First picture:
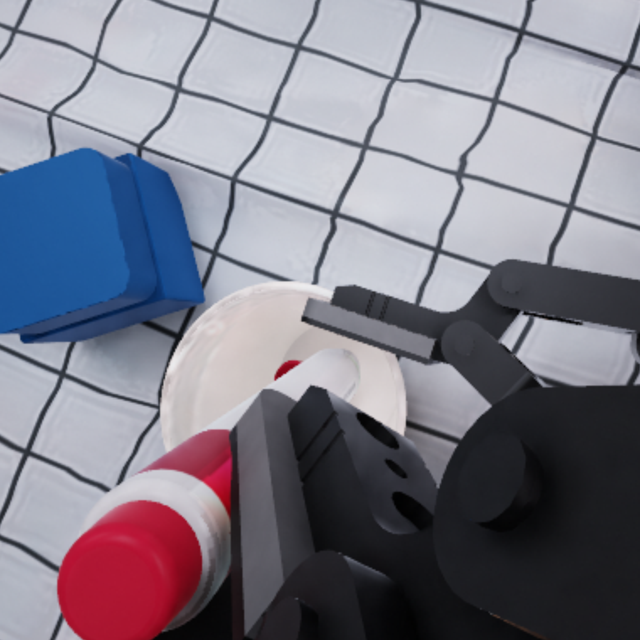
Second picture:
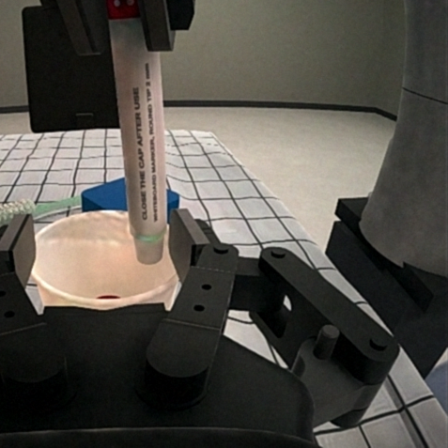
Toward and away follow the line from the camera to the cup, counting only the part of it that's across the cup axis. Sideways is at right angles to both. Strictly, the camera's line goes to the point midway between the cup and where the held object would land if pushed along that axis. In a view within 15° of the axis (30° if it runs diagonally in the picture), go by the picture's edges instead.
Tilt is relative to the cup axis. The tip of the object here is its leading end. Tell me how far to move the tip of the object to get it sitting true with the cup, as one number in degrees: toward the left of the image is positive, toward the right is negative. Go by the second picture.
4°
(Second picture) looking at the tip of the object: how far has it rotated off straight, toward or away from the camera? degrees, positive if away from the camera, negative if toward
+4°
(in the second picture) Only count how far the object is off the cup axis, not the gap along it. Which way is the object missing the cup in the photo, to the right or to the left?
It's missing it to the right.
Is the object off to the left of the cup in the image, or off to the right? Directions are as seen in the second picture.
It's off to the right.
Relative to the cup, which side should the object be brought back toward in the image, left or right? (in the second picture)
Left
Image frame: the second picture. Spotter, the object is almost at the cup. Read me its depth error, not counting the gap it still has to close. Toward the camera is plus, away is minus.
+13.0 mm
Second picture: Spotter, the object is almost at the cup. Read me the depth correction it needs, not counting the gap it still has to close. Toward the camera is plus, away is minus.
-13.0 mm
